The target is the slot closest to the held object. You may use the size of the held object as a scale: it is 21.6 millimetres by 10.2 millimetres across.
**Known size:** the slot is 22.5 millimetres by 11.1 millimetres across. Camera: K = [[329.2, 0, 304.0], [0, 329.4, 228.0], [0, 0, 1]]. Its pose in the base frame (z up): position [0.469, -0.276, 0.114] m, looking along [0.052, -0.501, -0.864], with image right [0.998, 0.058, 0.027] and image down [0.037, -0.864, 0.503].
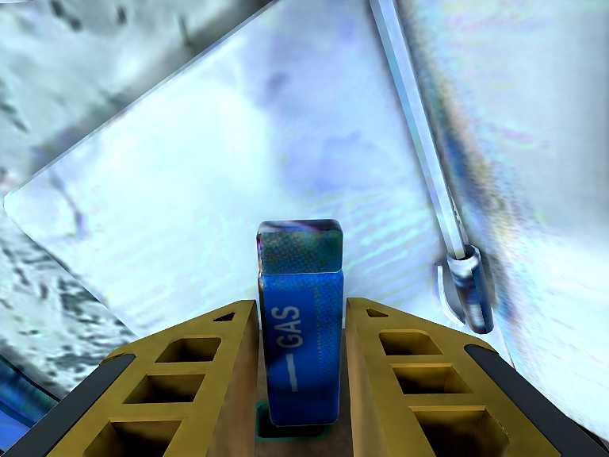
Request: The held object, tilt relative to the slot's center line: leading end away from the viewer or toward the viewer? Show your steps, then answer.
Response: Leading end at [304, 414]
50 mm back along its center line: [300, 283]
If it were straight, that would be at [304, 296]
The difference has a component of 13.4 px away from the viewer
At about 2.64 px/mm, that's 13.4 / 2.64 = 5.1 mm
Its back end leans asin(5.1 / 50) = 6° that way, so its leading end points toward the viewer
So: Toward
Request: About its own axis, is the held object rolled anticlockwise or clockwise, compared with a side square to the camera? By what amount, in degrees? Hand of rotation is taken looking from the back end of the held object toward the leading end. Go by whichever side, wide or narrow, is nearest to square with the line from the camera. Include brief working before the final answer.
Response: Across its leading end, its midline runs from [271, 416] to [336, 413]
Square to the camera, that would run from [271, 415] to [336, 413]
So it's rolled about 1° anticlockwise
So: 1° anticlockwise
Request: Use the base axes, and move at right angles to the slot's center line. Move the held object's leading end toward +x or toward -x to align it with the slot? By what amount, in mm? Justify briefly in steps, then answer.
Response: Move to the right ≈ -4.7 mm, along [1.00, 0.06, -0.01]
Move away from the viewer ≈ 0.2 mm, along [-0.01, 0.00, -1.00]
x: -4.7 × 1.0 + 0.2 × -0.01 = -4.7 mm
So: 4.7 mm -x
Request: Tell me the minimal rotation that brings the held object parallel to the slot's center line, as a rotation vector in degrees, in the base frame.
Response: [6, 0, -1]
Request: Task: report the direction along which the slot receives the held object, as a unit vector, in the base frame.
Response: [0.06, -1.00, 0.00]
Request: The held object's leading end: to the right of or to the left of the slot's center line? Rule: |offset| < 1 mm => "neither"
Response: Right
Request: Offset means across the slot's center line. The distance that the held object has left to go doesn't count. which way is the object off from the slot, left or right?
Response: right
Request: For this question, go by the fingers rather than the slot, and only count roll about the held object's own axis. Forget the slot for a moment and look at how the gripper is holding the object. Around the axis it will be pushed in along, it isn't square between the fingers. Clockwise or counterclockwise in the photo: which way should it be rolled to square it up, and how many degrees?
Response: clockwise, 2 degrees
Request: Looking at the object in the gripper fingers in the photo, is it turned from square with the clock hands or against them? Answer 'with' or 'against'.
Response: against
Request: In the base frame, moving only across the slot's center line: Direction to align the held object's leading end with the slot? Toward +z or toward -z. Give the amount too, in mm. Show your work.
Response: Move to the right ≈ -4.7 mm, along [1.00, 0.06, -0.01]
Move away from the viewer ≈ 0.2 mm, along [-0.01, 0.00, -1.00]
z: -4.7 × -0.01 + 0.2 × -1.0 = -0.2 mm
So: 0.2 mm -z
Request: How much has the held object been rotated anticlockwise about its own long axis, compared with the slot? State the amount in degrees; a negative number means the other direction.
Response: +1
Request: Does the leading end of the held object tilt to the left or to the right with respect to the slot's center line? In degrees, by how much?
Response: 1° right
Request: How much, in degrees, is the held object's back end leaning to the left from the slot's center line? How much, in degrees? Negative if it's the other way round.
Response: +1
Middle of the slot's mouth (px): [289, 419]
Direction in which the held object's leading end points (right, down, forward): [0.02, 0.91, 0.41]
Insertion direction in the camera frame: [0.00, 0.86, 0.50]
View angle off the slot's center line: 30°
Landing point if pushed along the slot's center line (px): [304, 419]
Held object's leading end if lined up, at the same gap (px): [289, 414]
